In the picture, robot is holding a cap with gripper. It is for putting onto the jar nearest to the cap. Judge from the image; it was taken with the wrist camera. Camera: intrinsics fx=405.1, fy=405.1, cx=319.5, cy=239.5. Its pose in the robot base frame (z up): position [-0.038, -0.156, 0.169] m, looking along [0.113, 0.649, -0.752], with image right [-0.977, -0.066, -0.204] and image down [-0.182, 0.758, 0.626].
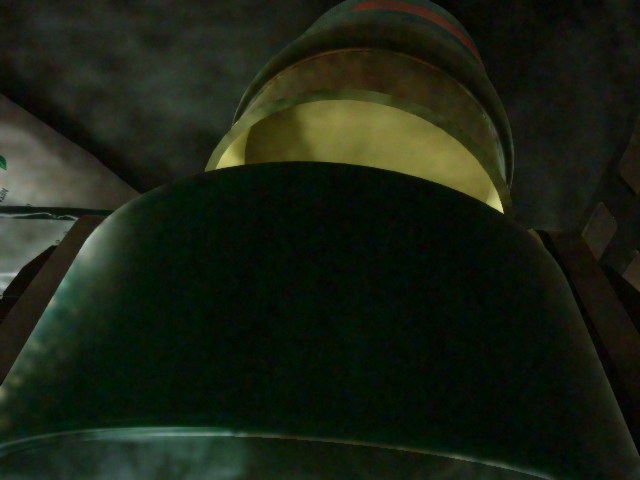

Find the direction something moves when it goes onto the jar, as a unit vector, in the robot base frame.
[0.00, 0.00, -1.00]
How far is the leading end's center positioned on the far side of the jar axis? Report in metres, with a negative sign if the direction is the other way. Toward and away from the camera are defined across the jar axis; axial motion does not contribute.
-0.0006
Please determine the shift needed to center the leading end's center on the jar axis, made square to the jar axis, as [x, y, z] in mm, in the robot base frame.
[-0.4, 0.6, 0.0]
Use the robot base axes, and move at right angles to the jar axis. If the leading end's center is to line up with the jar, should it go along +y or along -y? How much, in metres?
0.0006 m +y
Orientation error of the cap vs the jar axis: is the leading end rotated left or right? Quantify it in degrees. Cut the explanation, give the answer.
9 degrees left
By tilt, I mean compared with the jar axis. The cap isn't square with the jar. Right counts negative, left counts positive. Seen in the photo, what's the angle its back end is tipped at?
-9°
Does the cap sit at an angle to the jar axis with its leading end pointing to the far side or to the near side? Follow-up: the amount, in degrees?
4 degrees to the near side
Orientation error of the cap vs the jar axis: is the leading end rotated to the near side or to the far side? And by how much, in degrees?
4 degrees to the near side
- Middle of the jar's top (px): (346, 244)
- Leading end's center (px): (316, 354)
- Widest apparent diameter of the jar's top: 321 px
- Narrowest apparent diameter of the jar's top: 247 px
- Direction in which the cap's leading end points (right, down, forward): [0.06, -0.71, 0.70]
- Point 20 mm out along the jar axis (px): (327, 322)
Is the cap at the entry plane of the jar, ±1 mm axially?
No
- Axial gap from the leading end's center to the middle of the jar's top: 0.0266 m
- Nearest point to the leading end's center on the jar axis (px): (318, 357)
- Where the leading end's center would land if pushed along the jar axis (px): (344, 241)
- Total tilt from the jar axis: 10 degrees
